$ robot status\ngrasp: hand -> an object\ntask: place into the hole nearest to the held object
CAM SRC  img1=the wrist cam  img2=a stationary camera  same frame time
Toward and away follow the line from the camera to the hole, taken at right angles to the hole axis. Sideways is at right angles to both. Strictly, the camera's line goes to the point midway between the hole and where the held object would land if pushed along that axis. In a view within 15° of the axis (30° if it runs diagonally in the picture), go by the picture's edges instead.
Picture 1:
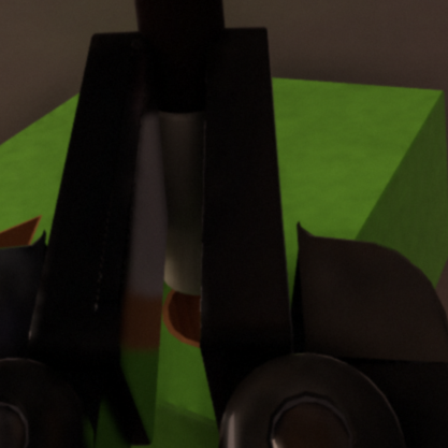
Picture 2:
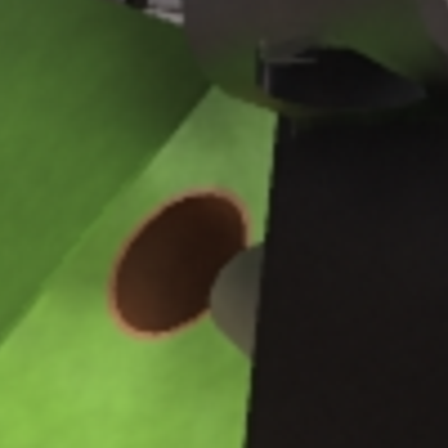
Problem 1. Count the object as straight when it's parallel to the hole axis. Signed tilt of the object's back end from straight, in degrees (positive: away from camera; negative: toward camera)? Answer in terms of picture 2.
-5°

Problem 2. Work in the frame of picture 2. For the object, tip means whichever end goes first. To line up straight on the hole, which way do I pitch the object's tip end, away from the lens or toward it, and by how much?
Toward the lens, 5°

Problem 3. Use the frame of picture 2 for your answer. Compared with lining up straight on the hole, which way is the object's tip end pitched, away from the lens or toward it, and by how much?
Away from the lens, 5°

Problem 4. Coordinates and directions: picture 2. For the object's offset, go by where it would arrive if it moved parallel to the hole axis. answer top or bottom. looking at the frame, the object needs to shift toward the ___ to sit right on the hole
bottom

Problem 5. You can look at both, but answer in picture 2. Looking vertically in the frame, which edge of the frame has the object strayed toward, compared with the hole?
The top edge

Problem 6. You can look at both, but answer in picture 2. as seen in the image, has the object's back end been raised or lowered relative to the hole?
it's been lowered.

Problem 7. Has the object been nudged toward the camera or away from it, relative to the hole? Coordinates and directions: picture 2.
Away from it

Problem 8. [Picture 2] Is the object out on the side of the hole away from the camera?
Yes

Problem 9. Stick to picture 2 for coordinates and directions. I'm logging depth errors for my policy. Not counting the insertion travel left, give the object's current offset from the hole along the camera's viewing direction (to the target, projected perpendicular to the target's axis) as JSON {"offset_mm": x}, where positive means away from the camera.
{"offset_mm": 1.0}
